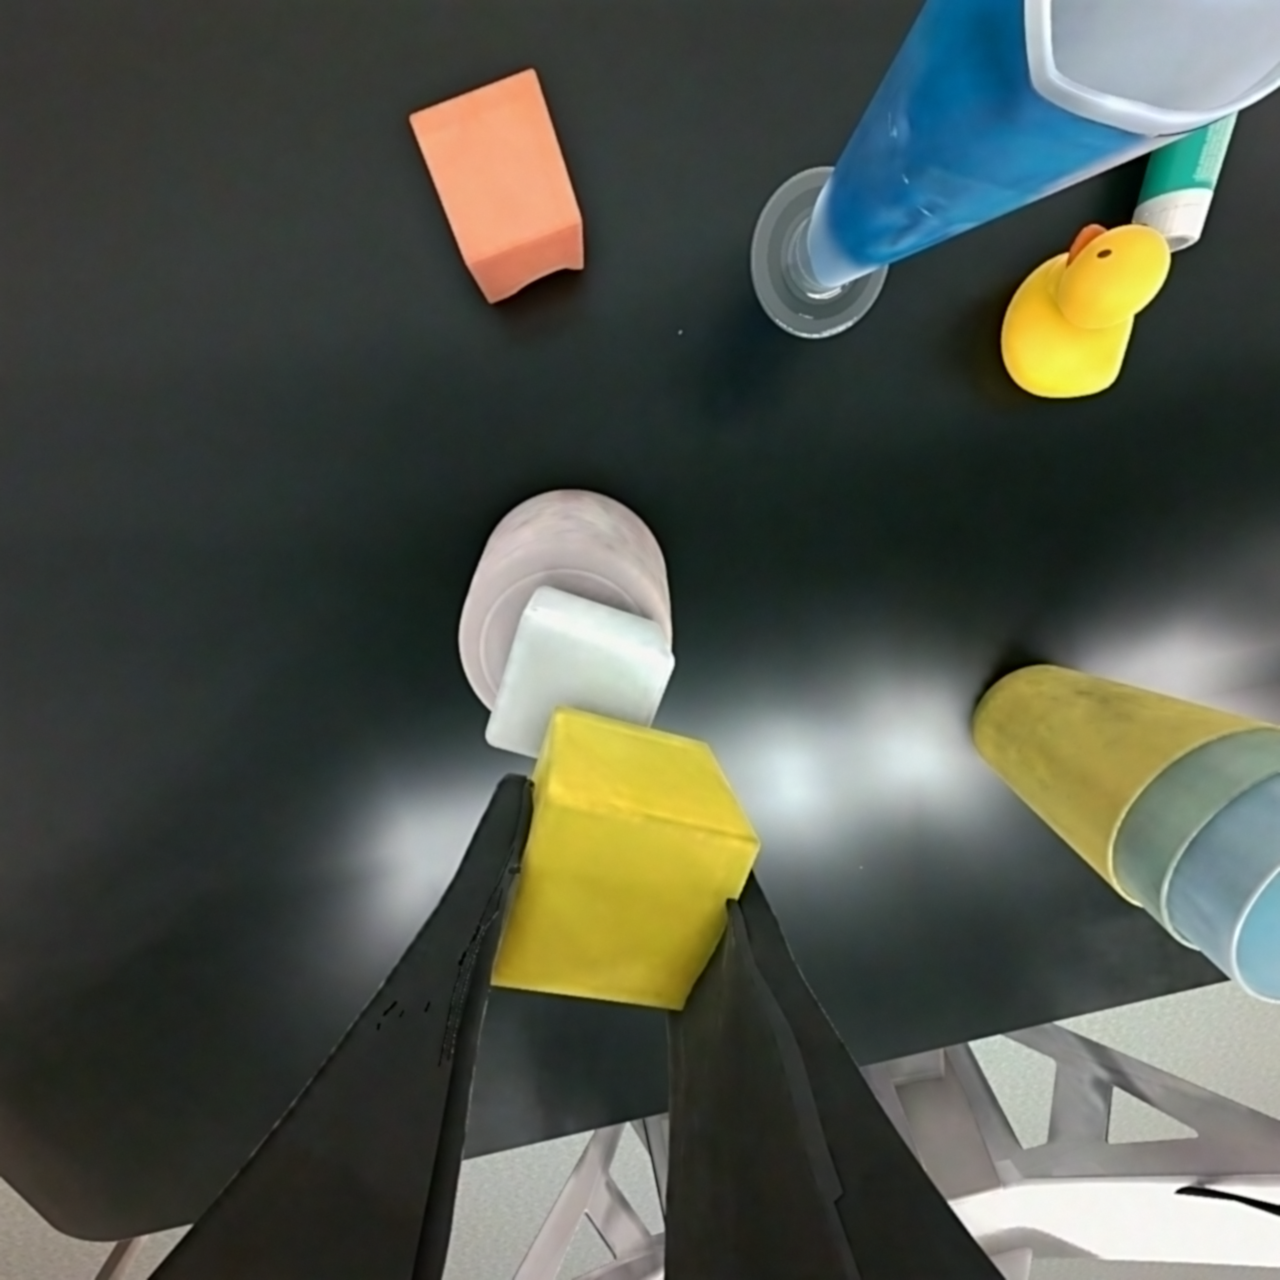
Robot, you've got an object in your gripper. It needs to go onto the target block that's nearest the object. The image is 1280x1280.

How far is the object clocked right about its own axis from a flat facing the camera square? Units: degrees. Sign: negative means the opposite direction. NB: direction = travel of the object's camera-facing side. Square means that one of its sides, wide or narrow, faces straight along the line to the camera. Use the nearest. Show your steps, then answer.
Across its leading end, its midline runs from (532, 776) to (681, 809)
Square to the camera, that would run from (530, 804) to (685, 782)
So it's rolled about 23° right
So: 23
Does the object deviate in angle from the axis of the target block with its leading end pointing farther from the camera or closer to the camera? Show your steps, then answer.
If it were straight, the object would be seen about 35° from end-on
It's seen about 33° from end-on
Its back end leans 35 - 33 = 2° closer to the camera, so its leading end points farther from the camera
So: Farther
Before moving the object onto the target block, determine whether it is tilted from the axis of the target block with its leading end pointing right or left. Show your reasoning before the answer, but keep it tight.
Leading end at (609, 793)
30 mm back along its center line: (621, 896)
If it were straight, that would be at (616, 904)
The difference has a component of 5.1 px right
At about 6.15 px/mm, that's 5.1 / 6.15 = 0.8 mm
Its back end leans asin(0.8 / 30) = 2° that way, so its leading end points left
So: Left
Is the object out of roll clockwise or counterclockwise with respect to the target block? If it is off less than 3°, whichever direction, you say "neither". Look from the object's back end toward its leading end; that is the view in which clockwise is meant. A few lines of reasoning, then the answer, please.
Across its leading end, its midline runs from (532, 776) to (681, 809)
Matched to the target block, that would run from (532, 774) to (680, 811)
So it's rolled about 2° counterclockwise
So: neither
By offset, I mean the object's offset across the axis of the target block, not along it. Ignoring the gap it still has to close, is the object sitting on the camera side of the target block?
No
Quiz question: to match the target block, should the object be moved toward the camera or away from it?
Toward it
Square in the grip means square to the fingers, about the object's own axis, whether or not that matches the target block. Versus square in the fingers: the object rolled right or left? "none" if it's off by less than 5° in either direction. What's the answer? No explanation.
none
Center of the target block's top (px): (579, 704)
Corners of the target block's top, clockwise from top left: (525, 612), (678, 660), (626, 785), (483, 747)
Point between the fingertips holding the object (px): (616, 827)
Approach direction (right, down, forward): [-0.09, -0.32, 0.94]
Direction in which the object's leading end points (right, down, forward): [-0.12, -0.27, 0.96]
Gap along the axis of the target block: 3.1 mm
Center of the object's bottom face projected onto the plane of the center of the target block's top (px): (608, 785)
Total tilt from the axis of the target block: 3°
